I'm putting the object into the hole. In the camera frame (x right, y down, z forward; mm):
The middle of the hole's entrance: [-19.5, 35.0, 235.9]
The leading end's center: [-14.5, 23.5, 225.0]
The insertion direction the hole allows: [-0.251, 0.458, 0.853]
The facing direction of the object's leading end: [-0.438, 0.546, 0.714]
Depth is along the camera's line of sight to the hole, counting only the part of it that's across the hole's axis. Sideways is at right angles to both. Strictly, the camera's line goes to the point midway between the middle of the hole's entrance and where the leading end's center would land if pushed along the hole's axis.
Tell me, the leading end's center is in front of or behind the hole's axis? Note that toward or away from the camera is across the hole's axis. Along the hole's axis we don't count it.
Behind
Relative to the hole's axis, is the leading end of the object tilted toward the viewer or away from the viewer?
Toward
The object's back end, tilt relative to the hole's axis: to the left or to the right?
Right
